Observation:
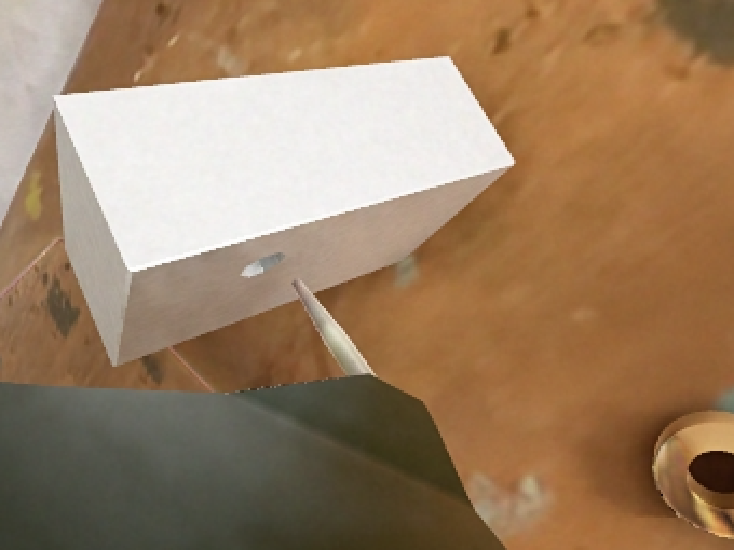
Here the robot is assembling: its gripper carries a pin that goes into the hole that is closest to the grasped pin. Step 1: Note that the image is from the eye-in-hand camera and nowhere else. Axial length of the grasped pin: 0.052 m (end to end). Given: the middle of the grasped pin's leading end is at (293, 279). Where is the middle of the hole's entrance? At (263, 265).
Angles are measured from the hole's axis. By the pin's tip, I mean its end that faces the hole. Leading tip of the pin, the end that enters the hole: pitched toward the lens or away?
Away
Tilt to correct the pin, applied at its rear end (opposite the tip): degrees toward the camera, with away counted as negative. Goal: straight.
-8°
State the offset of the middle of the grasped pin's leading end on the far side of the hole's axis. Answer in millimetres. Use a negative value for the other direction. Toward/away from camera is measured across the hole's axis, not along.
+4.4
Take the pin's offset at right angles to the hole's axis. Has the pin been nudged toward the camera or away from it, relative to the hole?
Away from it
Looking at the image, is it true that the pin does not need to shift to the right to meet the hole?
Yes
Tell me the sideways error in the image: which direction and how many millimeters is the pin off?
Right, 4.2 mm
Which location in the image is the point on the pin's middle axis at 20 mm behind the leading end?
(348, 357)
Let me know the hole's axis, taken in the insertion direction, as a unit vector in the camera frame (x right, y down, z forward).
[-0.45, -0.87, 0.20]
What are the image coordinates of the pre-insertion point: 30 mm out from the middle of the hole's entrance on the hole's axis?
(330, 402)
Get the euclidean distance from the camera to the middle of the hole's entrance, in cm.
10.6 cm
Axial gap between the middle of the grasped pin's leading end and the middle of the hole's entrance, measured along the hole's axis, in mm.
4.3 mm
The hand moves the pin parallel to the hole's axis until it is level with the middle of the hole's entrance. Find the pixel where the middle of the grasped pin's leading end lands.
(284, 261)
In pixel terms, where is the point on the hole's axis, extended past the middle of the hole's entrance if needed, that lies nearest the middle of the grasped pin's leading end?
(272, 284)
